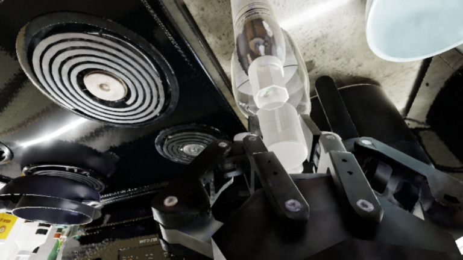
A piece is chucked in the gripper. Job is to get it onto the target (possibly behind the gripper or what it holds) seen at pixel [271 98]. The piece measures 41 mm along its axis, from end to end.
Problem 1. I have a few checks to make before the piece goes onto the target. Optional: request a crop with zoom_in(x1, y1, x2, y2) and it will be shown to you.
zoom_in(210, 30, 360, 180)
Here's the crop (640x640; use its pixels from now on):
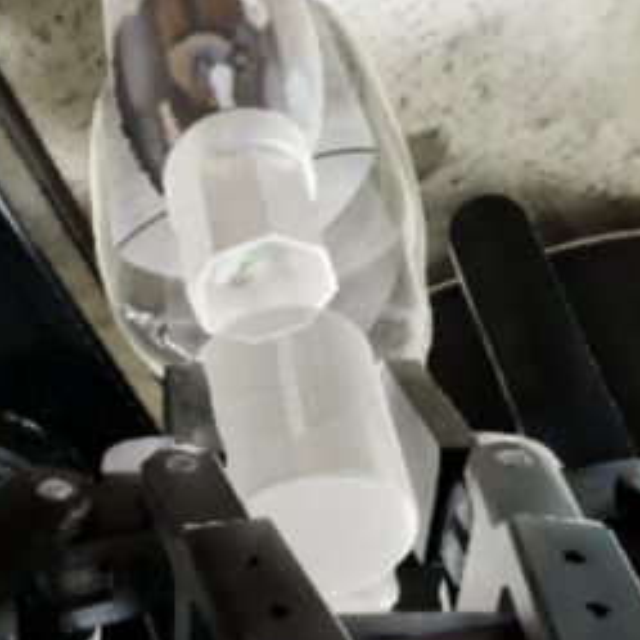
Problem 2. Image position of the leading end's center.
(280, 378)
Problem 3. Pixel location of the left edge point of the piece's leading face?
(191, 398)
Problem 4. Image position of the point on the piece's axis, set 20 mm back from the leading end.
(296, 450)
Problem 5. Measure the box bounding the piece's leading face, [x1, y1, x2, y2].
[189, 304, 372, 442]
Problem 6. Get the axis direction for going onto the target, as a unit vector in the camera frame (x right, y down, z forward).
[-0.05, -0.80, 0.60]
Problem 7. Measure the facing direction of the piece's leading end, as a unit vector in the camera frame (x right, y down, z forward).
[0.01, -0.70, 0.72]
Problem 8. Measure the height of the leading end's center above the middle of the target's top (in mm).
14.8
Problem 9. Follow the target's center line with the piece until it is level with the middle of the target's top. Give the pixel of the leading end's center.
(267, 324)
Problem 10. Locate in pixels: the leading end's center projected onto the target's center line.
(275, 347)
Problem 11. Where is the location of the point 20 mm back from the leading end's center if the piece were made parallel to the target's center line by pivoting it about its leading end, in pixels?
(299, 461)
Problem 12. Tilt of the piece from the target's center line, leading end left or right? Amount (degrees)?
0 deg
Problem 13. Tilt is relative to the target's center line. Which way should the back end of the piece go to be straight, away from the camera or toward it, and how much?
Away from the camera, 9 degrees.
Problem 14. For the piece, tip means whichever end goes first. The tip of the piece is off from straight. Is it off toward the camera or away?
away
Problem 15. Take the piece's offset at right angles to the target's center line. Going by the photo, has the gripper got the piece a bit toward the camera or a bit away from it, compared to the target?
A bit away from the camera, 9.5 mm.
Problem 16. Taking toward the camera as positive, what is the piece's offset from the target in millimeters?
-9.5 mm
